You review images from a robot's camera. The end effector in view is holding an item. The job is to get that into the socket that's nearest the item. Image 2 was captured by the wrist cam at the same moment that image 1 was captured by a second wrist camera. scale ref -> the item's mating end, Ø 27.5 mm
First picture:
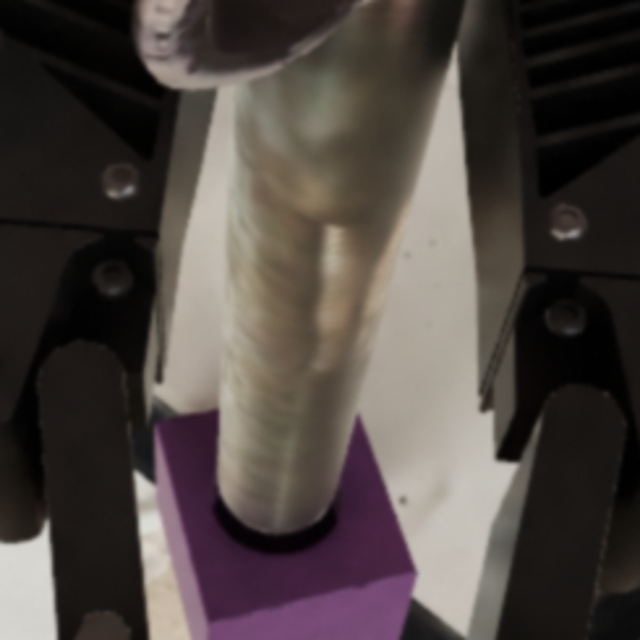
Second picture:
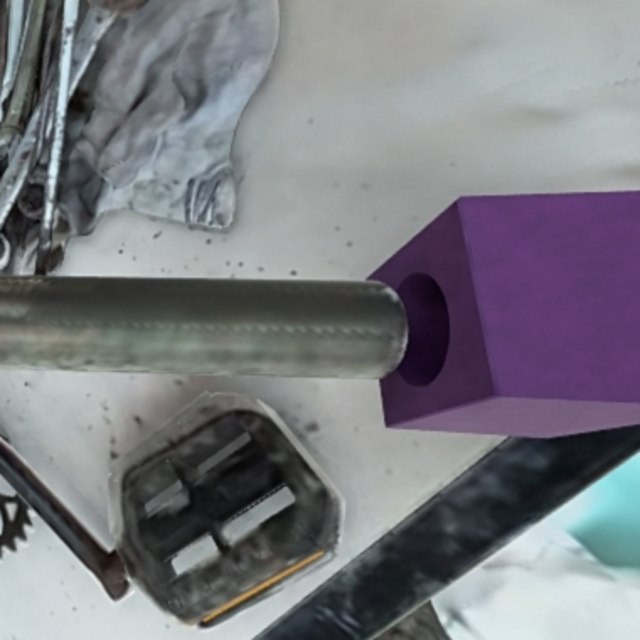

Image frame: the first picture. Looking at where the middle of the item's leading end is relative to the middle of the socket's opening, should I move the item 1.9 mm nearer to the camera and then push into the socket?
No. That move goes the wrong way. Tilt the item's rear end 11 degrees further from the camera, pivoting on its leading end. Move the item 1.9 mm further from the camera. Then slide it straight in.
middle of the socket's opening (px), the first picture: [277, 492]
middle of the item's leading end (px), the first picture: [278, 475]
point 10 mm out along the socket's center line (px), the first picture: [279, 471]
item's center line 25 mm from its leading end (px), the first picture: [283, 438]
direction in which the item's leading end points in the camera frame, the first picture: [-0.07, 0.49, 0.87]
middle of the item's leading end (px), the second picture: [372, 330]
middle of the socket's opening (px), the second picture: [416, 329]
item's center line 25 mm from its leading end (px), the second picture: [279, 328]
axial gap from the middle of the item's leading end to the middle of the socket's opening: 11.1 mm
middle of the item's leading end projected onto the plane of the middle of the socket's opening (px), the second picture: [419, 331]
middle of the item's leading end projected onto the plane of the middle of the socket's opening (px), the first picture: [275, 499]

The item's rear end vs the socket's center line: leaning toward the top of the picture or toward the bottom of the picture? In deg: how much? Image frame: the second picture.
0 degrees

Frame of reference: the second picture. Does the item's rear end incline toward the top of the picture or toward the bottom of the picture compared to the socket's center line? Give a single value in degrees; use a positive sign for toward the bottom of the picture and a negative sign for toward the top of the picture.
0
